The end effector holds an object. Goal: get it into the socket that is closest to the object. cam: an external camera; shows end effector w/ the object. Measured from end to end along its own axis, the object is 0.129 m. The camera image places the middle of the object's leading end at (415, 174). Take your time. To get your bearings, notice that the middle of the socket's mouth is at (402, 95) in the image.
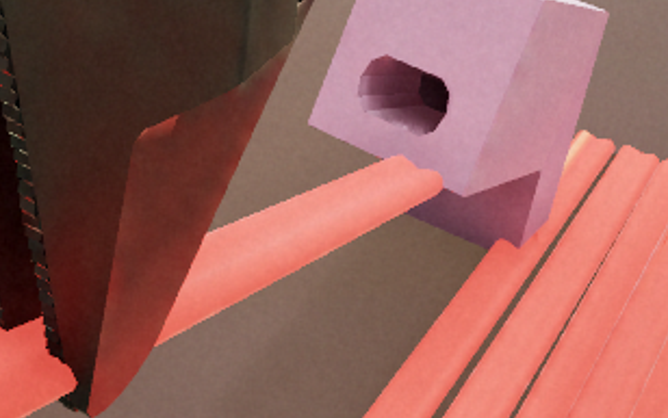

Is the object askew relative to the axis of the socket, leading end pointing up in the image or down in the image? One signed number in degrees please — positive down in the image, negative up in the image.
-4

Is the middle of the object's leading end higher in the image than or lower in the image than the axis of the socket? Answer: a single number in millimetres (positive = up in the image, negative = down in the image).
-9
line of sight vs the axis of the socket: 17°
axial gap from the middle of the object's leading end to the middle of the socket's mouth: 5 mm

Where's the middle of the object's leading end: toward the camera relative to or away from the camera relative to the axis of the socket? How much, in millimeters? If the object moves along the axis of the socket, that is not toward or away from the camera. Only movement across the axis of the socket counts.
toward, 1 mm

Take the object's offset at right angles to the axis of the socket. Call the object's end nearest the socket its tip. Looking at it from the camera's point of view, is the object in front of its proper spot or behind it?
front
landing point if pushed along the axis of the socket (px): (428, 171)

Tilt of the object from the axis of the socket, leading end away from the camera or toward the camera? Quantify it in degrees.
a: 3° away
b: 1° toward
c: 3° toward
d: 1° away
c
